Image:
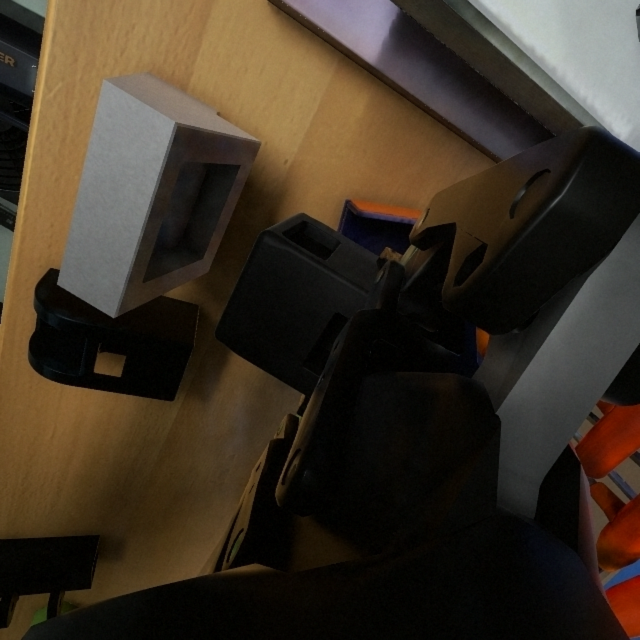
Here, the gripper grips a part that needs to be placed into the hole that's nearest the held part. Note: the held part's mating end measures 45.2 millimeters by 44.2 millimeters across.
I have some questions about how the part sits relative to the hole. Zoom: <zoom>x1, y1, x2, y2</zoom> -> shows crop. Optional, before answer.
<zoom>0, 40, 360, 400</zoom>
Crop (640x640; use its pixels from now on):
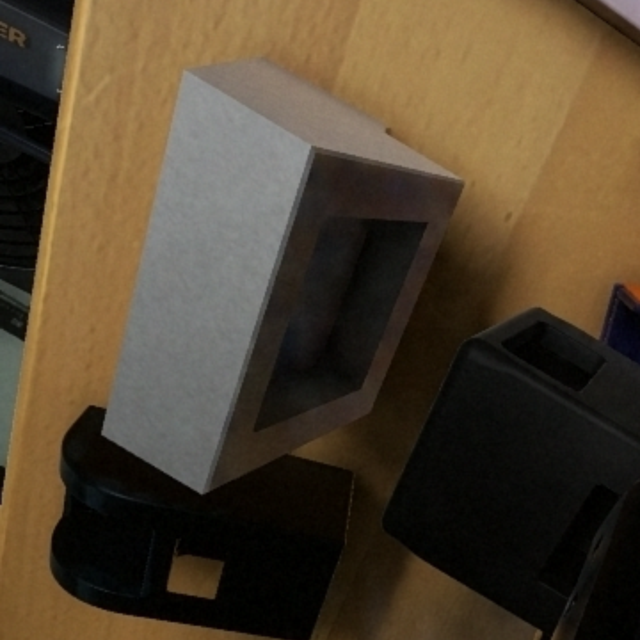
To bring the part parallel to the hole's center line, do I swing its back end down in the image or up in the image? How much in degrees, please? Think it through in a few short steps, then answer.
Leading end at [457, 407]
30 mm back along its center line: [578, 481]
If it were straight, that would be at [578, 480]
The difference has a component of 0.8 px down in the image
At about 4.72 px/mm, that's 0.8 / 4.72 = 0.2 mm
Its back end leans asin(0.2 / 30) = 0° that way
=> 0 deg
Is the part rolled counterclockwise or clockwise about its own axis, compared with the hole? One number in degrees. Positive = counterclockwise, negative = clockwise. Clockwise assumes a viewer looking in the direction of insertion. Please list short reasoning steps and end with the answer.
Across its leading end, its midline runs from [418, 487] to [500, 316]
Matched to the hole, that would run from [417, 489] to [502, 315]
So it's rolled about 2° counterclockwise
=> 2
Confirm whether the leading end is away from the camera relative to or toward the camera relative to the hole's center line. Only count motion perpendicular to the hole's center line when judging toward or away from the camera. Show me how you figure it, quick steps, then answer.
Leading end at [457, 407], hole at [346, 320]
Gap along the axis ≈ 32.0 mm
Pushed straight in, it lands at [327, 330]
Its miss has a component of 11.9 px toward the camera
Scale that way ≈ 1.97 px/mm
Offset = 11.9 / 1.97 = 6.0 mm
=> Toward
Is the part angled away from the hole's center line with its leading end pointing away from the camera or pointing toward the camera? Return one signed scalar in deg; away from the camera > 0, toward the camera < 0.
-1
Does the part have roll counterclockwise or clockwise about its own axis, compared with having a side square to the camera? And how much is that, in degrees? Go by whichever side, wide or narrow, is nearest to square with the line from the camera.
Counterclockwise, 25 deg
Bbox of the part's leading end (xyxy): [372, 302, 531, 529]
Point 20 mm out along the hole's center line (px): [424, 366]
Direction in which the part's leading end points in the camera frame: [-0.86, -0.52, -0.01]
